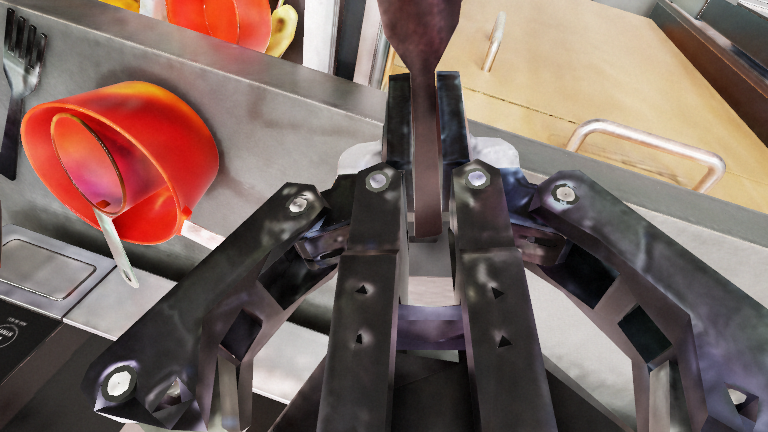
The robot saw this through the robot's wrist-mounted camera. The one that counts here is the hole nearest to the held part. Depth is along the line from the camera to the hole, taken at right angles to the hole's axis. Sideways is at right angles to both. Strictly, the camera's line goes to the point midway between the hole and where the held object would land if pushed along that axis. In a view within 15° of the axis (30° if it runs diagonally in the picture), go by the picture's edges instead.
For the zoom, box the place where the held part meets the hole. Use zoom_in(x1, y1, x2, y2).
zoom_in(370, 170, 480, 280)
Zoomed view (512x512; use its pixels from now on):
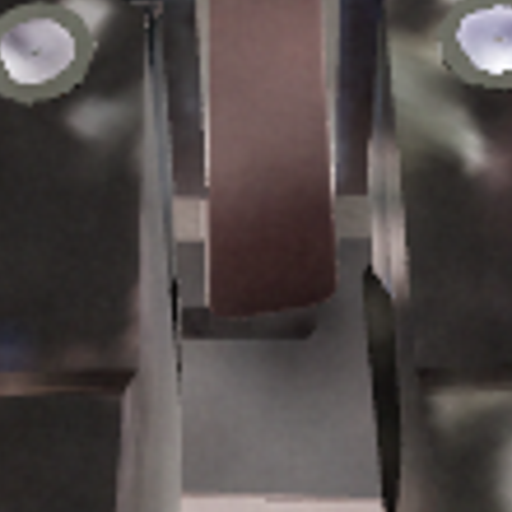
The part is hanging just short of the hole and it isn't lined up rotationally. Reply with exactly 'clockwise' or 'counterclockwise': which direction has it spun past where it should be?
counterclockwise
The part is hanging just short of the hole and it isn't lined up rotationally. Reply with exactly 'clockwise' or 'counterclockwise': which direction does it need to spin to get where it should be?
clockwise
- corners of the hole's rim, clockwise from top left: (180, 305), (317, 305), (313, 339), (176, 338)
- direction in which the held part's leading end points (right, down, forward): [0.11, 0.53, 0.84]
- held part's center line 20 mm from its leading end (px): (268, 203)
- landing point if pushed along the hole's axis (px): (277, 316)
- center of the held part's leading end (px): (272, 305)
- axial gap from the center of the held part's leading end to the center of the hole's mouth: 3 mm
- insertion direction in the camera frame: [0.31, 0.49, 0.81]
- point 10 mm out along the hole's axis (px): (223, 278)
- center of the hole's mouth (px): (246, 321)
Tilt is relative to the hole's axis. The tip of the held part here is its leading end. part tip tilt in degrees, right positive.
-11
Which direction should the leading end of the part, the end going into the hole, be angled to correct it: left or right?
right
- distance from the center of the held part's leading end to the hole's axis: 3 mm
